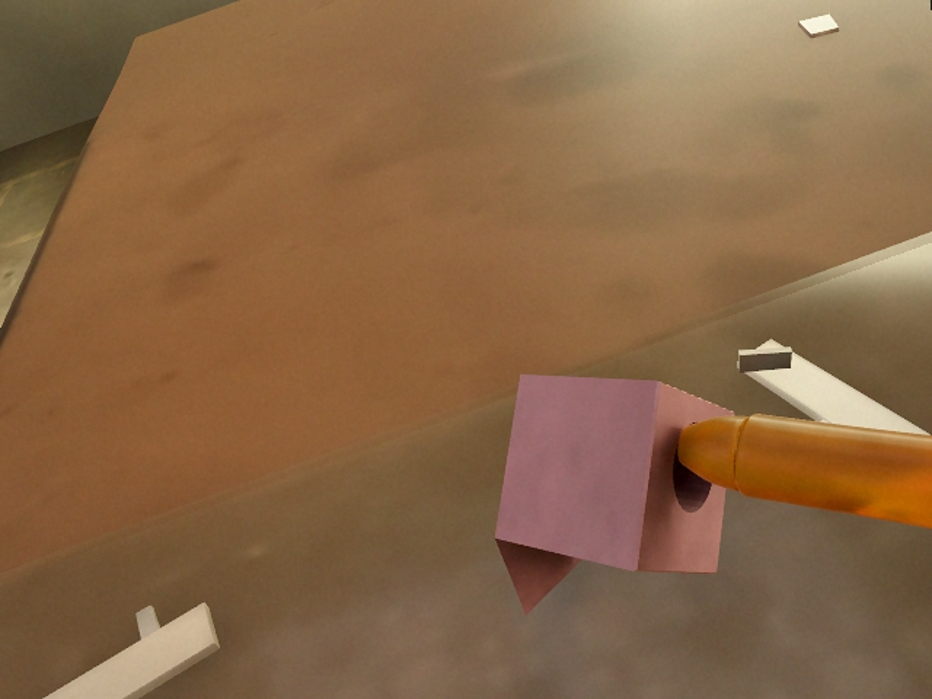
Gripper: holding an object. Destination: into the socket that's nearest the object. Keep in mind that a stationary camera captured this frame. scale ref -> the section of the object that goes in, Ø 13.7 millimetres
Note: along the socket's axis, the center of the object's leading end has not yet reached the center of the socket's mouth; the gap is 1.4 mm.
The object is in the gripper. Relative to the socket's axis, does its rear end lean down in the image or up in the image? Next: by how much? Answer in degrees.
2 degrees down

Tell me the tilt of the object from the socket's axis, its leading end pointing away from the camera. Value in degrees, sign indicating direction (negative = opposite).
-4

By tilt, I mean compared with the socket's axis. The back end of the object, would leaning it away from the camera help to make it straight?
No

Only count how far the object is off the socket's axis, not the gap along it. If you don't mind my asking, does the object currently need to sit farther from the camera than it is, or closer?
farther
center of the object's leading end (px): (684, 445)
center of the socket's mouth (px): (694, 467)
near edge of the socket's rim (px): (673, 465)
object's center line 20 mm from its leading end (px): (804, 463)
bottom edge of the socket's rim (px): (690, 513)
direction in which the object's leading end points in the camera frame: [-0.77, -0.06, 0.63]
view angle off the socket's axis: 64 degrees
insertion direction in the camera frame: [-0.73, -0.01, 0.68]
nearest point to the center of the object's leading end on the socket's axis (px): (701, 468)
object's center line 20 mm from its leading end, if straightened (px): (802, 457)
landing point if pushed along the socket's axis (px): (677, 444)
